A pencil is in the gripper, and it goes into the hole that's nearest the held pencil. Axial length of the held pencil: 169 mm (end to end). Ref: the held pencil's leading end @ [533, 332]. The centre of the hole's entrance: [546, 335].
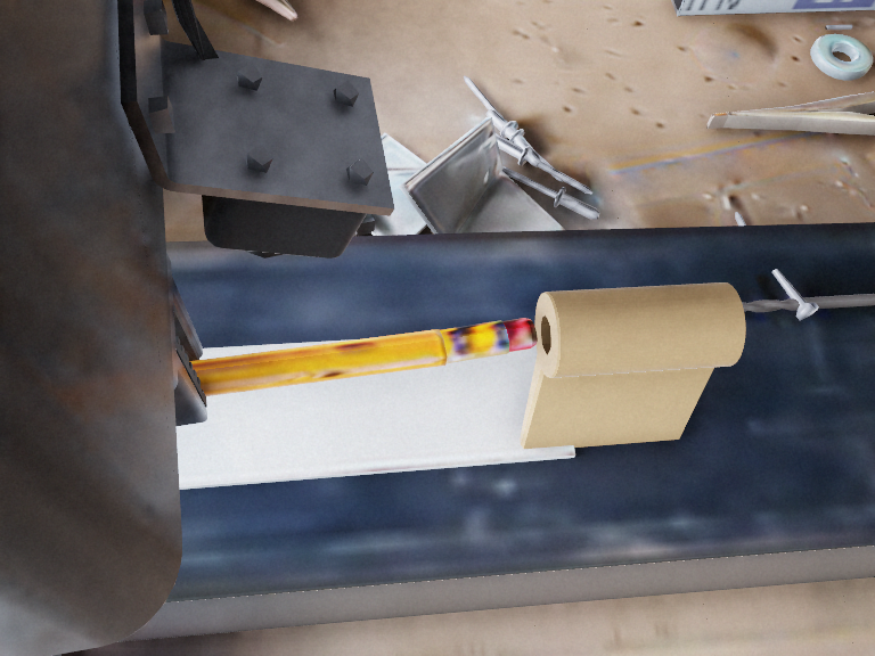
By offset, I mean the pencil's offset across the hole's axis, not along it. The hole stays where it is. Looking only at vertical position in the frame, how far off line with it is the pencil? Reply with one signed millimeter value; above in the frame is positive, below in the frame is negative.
+0.8 mm
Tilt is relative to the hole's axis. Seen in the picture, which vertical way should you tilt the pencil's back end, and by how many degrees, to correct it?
Up, 5°
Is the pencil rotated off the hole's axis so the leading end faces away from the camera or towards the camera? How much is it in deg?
0°
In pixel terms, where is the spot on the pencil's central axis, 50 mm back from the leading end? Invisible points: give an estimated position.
[327, 361]
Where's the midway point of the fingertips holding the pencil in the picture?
[152, 389]
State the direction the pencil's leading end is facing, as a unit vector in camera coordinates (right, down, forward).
[0.98, -0.14, 0.15]
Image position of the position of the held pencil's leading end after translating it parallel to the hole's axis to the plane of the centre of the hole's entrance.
[545, 331]
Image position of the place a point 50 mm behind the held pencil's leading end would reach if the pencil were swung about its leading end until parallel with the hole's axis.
[325, 344]
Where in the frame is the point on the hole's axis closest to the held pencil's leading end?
[534, 335]
